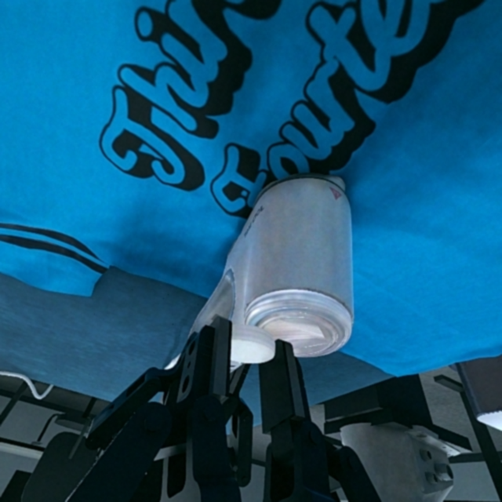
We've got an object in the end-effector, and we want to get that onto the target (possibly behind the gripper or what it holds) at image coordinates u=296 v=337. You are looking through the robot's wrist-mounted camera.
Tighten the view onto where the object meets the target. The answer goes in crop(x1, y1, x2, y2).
crop(100, 180, 400, 480)
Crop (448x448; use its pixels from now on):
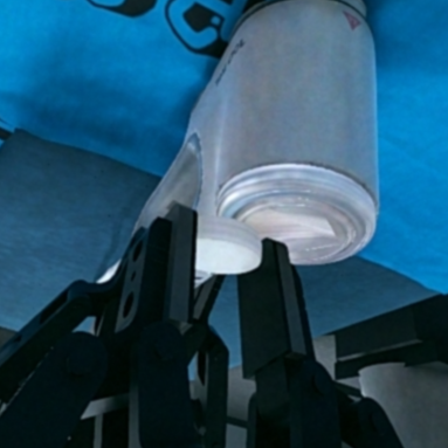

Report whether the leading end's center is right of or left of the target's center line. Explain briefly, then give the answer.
Leading end at (218, 233), target at (293, 235)
Gap along the axis ≈ 3.7 mm
Pushed straight on, it lands at (220, 224)
Its miss has a component of 73.3 px left
Scale that way ≈ 2.87 px/mm
Offset = 73.3 / 2.87 = 25.5 mm
Answer: Left

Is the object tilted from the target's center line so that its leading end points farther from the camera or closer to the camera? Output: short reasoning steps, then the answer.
Leading end at (218, 233)
10 mm back along its center line: (215, 262)
If it were straight, that would be at (214, 261)
The difference has a component of 1.0 px farther from the camera
At about 1.36 px/mm, that's 1.0 / 1.36 = 0.7 mm
Its back end leans asin(0.7 / 10) = 4° that way, so its leading end points closer to the camera
Answer: Closer

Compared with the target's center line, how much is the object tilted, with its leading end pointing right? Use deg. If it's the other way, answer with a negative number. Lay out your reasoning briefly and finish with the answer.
Leading end at (218, 233)
10 mm back along its center line: (215, 262)
If it were straight, that would be at (214, 261)
The difference has a component of 1.0 px right
At about 3.03 px/mm, that's 1.0 / 3.03 = 0.3 mm
Its back end leans asin(0.3 / 10) = 2° that way, so its leading end points left
Answer: -2
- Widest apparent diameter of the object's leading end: 79 px
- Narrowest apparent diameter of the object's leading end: 33 px
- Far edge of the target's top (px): (287, 261)
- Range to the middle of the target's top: 15.1 cm
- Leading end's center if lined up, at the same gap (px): (292, 245)
